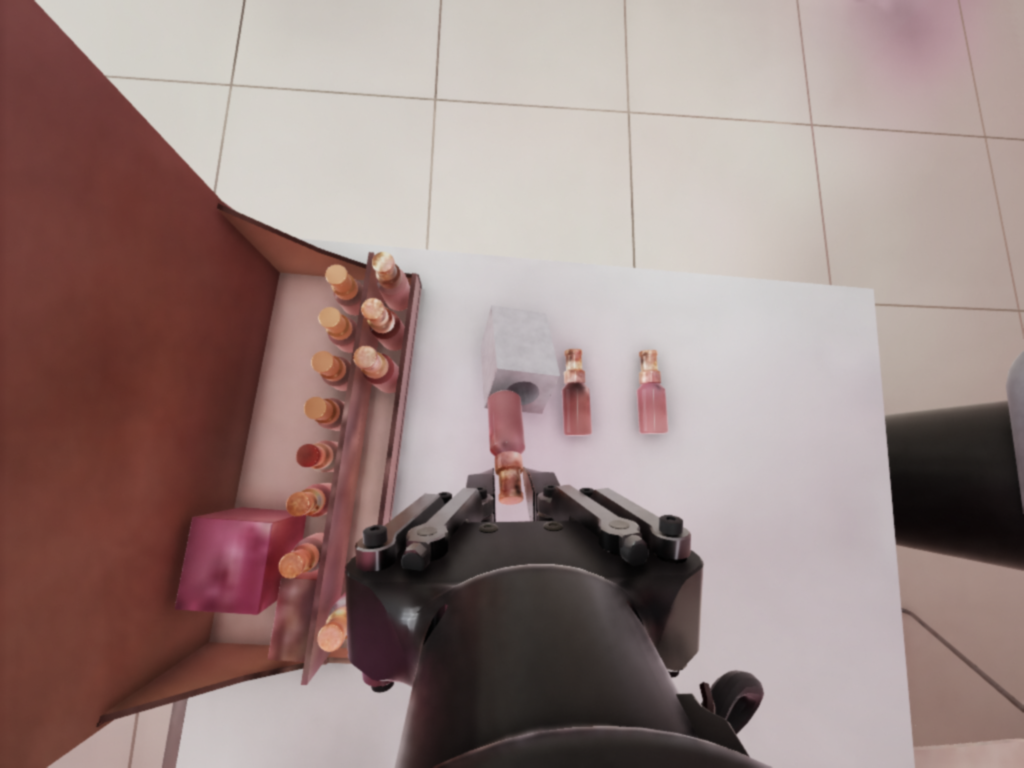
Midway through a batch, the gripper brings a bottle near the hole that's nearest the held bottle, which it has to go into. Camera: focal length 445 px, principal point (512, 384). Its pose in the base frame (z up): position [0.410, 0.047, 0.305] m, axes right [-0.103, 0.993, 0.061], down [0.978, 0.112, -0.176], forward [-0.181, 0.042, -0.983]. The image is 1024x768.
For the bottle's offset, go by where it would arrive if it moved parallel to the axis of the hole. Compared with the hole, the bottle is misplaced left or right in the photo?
Left

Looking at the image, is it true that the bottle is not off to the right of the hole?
Yes
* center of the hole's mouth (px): (522, 393)
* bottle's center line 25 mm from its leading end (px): (506, 437)

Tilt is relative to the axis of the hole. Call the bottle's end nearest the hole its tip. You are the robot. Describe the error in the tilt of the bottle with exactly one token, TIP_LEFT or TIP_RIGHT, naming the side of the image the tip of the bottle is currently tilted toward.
TIP_RIGHT

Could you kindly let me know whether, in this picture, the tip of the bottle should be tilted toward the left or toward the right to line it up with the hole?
The tip should be tilted toward the left.

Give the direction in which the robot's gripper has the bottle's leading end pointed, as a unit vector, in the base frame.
[-0.91, -0.14, -0.39]

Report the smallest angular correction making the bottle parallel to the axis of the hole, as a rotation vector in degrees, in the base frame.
[1, -11, 0]

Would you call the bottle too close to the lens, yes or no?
Yes

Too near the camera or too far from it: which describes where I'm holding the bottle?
Too near the camera.
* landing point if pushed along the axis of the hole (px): (503, 392)

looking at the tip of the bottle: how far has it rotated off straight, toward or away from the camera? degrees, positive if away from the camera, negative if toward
-11°

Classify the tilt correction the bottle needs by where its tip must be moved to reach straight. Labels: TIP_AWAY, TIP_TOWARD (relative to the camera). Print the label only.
TIP_AWAY
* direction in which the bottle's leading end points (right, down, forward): [-0.07, -0.84, 0.54]
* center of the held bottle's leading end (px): (503, 397)
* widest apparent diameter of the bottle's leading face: 33 px
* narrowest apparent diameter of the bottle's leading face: 17 px
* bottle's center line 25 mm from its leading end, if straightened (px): (507, 433)
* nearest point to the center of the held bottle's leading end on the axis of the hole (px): (522, 399)
